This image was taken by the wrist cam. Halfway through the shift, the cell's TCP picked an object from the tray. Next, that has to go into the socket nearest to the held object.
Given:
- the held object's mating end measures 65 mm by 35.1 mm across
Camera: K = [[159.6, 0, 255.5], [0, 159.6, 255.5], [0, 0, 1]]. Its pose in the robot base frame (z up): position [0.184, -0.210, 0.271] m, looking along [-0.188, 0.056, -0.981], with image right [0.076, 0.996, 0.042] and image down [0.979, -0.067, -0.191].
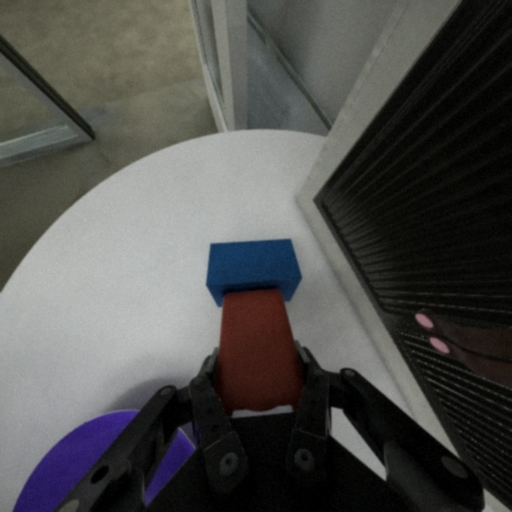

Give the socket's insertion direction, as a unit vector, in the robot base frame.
[-0.90, 0.00, -0.43]
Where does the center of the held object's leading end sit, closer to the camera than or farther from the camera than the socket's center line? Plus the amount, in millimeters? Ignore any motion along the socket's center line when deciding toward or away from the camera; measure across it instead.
Hard to tell from this view: somewhere between 15.0 mm closer and 2.0 mm closer. I'd look again from closer, or from another side.
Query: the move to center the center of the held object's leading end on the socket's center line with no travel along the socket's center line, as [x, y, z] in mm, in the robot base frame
[2.0, -2.1, -4.2]
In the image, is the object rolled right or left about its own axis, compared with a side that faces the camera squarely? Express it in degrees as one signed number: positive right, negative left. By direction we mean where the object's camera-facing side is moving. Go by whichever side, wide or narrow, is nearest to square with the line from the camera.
-0.1
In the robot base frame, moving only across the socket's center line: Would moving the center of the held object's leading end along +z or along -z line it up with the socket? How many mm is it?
Can't tell exactly from this view: probably between 7.0 mm -z and 8.0 mm +z. A closer look or another angle would help.
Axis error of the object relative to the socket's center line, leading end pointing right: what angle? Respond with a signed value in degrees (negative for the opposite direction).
0.0
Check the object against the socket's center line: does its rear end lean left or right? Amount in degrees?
0.0°
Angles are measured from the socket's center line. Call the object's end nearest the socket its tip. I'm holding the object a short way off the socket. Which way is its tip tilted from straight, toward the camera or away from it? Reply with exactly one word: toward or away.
away
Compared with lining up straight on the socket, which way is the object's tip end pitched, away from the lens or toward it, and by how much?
Away from the lens, 13.7°
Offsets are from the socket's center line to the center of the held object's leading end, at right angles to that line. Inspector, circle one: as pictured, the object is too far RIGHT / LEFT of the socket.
Right
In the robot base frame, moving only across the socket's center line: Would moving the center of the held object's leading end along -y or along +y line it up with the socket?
-y
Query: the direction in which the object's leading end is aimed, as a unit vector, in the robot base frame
[-0.78, 0.00, -0.63]
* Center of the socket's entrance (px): (250,293)
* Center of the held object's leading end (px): (252,297)
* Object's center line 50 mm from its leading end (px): (256,343)
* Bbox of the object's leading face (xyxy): [225, 287, 278, 306]
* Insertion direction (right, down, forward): [-0.09, -0.80, 0.59]
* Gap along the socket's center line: 6.9 mm
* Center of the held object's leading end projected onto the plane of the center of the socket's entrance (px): (252,292)
